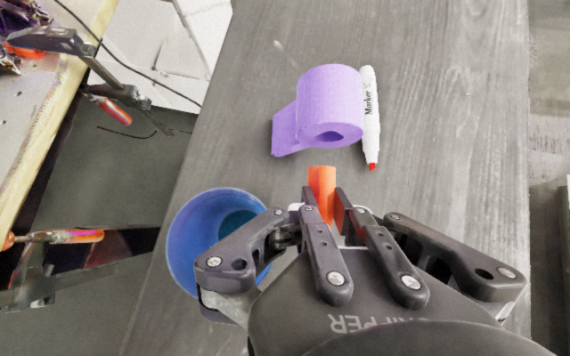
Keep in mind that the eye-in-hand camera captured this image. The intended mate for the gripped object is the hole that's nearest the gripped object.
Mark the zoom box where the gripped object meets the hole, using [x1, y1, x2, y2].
[260, 110, 400, 250]
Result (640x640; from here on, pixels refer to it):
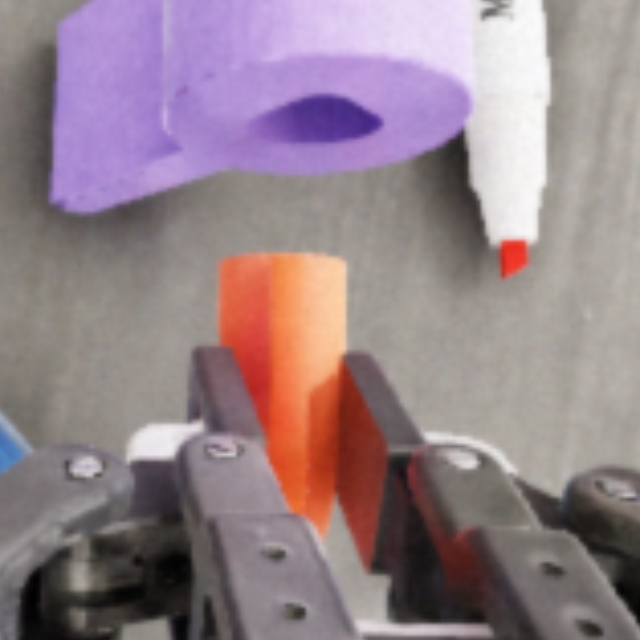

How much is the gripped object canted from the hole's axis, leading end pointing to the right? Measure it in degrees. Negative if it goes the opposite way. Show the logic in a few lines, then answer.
Leading end at (282,261)
30 mm back along its center line: (280,428)
If it were straight, that would be at (283,428)
The difference has a component of 2.5 px to the left
At about 5.8 px/mm, that's 2.5 / 5.8 = 0.4 mm
Its back end leans asin(0.4 / 30) = 1° that way, so its leading end points to the right
Final answer: 1

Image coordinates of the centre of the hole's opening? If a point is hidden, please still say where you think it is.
(314,123)

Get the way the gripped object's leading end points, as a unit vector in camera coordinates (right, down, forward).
[0.04, -0.99, 0.14]

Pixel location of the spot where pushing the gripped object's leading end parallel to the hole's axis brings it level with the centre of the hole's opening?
(282,124)
